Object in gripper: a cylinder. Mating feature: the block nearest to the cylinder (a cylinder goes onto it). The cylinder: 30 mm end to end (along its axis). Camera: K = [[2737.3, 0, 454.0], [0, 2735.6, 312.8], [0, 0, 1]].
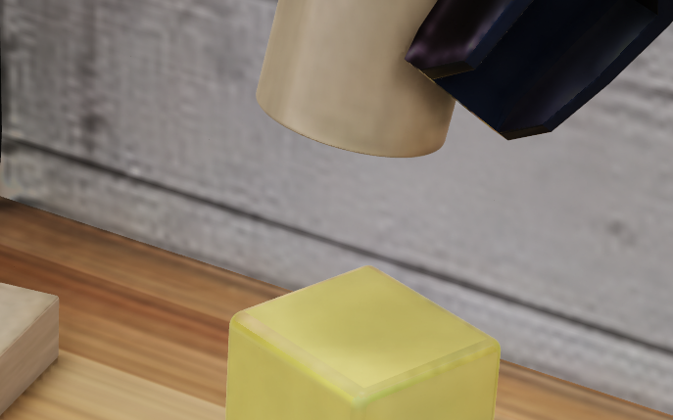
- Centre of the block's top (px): [365, 325]
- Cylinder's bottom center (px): [350, 119]
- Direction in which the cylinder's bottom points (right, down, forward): [-0.25, 0.89, 0.38]
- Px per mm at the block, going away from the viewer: 3.3
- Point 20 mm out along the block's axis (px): [374, 205]
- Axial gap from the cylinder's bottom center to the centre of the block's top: 30.3 mm
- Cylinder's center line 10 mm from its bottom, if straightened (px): [354, 55]
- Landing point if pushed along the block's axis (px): [338, 301]

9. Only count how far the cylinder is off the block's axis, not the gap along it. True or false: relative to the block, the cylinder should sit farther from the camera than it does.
False

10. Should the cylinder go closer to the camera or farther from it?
Closer

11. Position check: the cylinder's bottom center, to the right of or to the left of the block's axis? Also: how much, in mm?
4.4 mm left

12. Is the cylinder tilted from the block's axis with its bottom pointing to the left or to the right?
Left

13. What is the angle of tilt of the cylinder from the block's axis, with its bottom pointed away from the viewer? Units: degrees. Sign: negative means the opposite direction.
-6

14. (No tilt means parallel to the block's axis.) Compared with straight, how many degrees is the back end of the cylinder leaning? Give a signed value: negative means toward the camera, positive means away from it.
+6°
